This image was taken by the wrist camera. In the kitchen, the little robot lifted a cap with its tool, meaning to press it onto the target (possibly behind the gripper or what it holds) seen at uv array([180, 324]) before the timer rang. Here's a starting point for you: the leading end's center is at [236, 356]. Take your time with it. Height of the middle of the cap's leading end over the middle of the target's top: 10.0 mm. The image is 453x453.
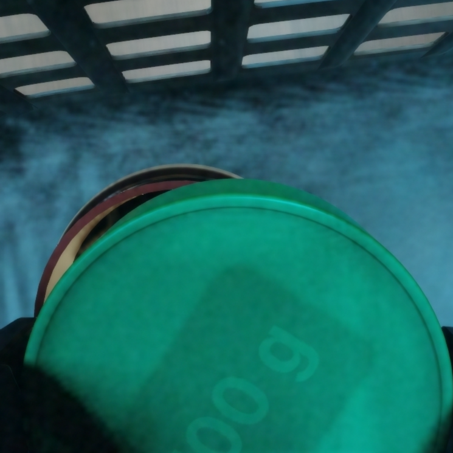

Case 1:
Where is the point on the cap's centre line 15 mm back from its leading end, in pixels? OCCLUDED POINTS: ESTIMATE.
[236, 394]
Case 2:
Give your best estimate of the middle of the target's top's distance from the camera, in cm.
11.1 cm
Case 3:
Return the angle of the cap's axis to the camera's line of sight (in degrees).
23°
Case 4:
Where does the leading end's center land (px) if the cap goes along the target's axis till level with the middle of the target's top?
[233, 340]
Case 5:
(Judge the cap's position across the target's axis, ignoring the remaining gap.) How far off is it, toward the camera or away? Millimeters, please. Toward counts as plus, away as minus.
-4 mm
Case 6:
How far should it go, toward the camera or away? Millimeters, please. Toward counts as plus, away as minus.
+4 mm
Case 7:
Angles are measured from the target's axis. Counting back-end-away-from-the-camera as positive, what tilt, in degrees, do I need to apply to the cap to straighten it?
-4 degrees
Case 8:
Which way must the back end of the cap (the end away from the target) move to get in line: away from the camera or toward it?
Toward it
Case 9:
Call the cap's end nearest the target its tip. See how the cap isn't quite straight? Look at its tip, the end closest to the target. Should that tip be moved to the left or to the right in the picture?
Left
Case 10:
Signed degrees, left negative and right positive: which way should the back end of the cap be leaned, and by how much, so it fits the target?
+4°
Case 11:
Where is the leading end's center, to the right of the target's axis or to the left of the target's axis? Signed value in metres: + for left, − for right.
-0.011
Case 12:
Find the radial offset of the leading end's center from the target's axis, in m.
0.012 m
